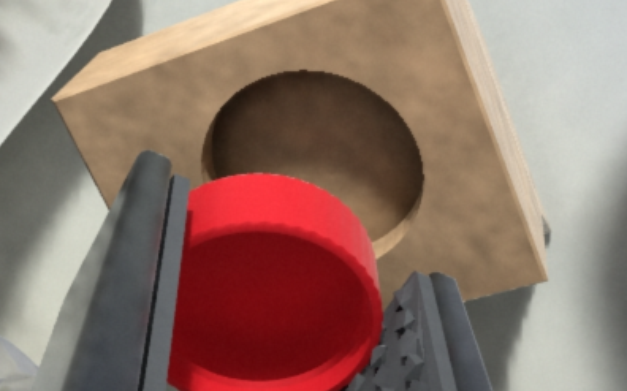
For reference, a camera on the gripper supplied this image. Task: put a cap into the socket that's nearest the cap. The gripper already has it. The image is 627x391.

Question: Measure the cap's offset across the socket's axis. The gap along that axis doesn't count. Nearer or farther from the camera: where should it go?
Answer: farther

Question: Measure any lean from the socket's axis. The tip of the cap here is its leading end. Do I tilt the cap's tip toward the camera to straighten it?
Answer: No.

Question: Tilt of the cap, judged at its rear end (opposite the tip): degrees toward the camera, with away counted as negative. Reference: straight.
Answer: -3°

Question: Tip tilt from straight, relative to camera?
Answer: 3° toward the camera.

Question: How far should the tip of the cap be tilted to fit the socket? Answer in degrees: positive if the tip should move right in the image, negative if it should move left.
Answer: +12°

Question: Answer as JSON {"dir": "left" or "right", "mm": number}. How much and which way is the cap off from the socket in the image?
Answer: {"dir": "left", "mm": 2.3}

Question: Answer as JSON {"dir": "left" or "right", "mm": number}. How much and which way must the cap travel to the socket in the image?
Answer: {"dir": "right", "mm": 2.3}

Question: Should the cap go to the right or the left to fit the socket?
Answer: It should go to the right.
